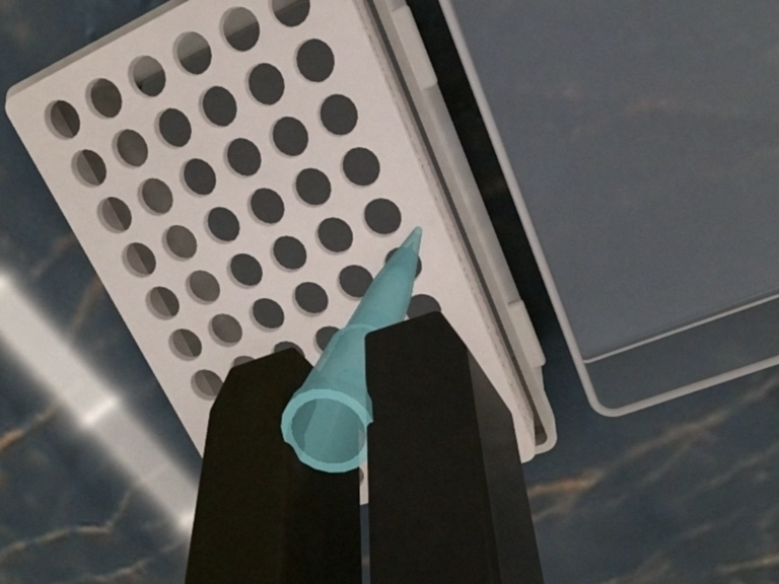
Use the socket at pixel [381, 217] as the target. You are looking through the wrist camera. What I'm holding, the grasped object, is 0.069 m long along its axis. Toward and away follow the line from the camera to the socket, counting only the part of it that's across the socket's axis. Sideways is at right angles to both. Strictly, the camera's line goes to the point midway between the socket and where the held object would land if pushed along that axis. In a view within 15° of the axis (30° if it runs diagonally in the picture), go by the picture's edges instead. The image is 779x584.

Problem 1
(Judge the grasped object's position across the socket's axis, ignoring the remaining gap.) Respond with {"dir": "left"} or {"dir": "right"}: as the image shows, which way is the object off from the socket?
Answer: {"dir": "right"}

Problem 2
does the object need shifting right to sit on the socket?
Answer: no
